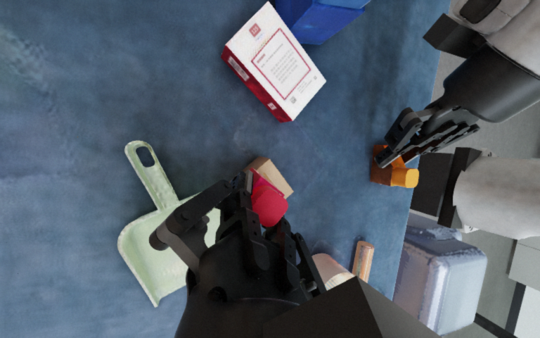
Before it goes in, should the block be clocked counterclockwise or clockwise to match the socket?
clockwise

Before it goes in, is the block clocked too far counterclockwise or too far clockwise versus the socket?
counterclockwise

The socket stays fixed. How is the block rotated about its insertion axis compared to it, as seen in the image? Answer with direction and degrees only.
counterclockwise 13 degrees

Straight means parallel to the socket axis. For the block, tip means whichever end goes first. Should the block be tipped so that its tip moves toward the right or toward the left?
Its tip should move toward the left.

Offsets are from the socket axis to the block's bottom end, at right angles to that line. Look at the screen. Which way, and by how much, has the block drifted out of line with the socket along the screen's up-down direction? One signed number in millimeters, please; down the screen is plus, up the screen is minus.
-8.2 mm

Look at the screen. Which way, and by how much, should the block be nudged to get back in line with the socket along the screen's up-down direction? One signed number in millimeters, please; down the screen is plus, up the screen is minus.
+8.2 mm

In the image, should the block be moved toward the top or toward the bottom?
Bottom

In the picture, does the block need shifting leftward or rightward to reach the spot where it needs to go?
It needs shifting rightward.

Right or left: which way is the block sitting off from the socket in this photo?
left

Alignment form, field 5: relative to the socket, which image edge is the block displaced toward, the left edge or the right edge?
Left edge

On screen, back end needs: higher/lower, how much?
Higher, 5°
